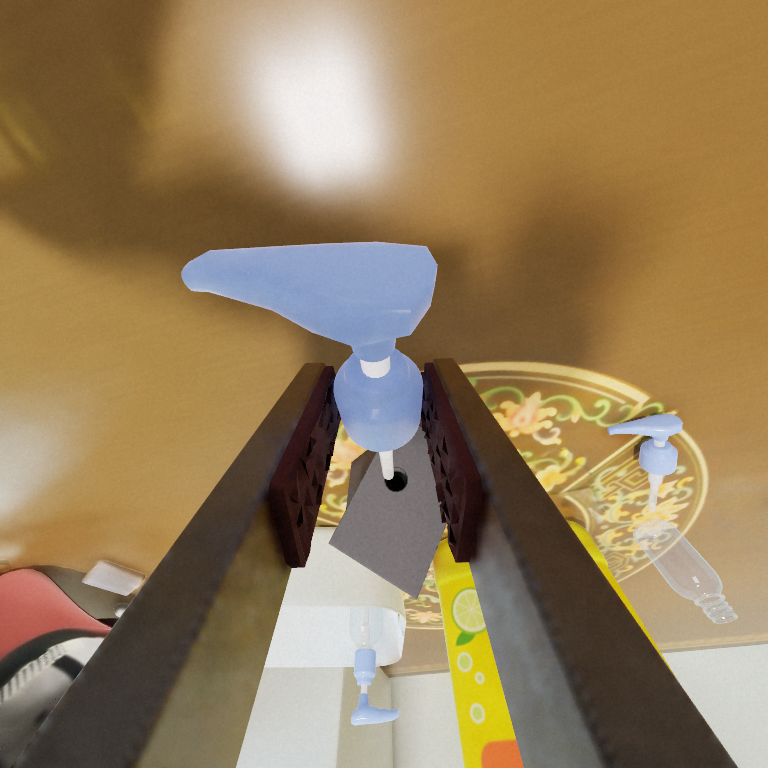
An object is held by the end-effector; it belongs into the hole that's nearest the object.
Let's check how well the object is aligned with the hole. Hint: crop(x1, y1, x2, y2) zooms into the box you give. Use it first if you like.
crop(330, 420, 430, 520)
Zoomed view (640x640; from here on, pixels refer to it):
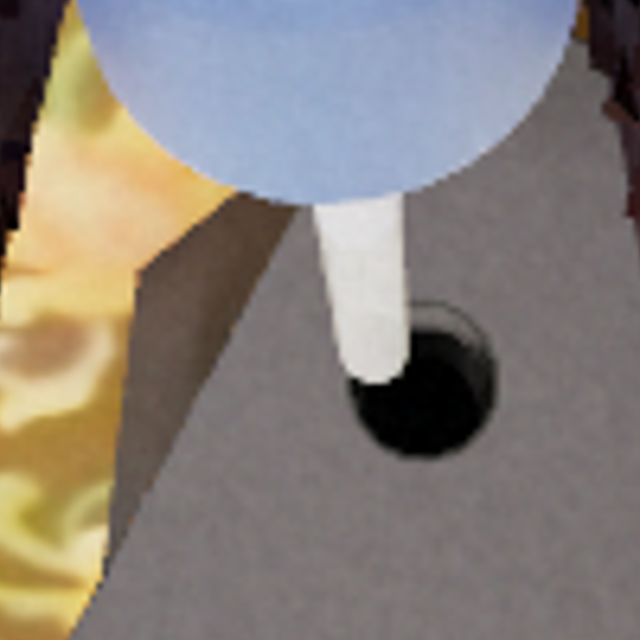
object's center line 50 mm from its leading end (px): (339, 39)
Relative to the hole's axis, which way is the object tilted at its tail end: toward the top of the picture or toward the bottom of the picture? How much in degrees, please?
up, 9°
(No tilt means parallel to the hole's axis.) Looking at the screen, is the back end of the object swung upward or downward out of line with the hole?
upward
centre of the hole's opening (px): (422, 379)
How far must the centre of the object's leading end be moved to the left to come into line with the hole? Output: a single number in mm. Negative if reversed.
-3.4
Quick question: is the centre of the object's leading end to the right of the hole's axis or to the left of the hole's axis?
left
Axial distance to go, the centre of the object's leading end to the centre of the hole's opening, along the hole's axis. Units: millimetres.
Unclear from nearly end-on: roughly 17 to 34 mm. A side view would settle it.
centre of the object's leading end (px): (374, 347)
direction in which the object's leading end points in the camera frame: [0.04, 0.54, 0.84]
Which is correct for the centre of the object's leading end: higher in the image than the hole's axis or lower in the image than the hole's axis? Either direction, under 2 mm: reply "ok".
ok
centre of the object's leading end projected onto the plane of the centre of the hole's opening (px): (380, 386)
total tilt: 9°
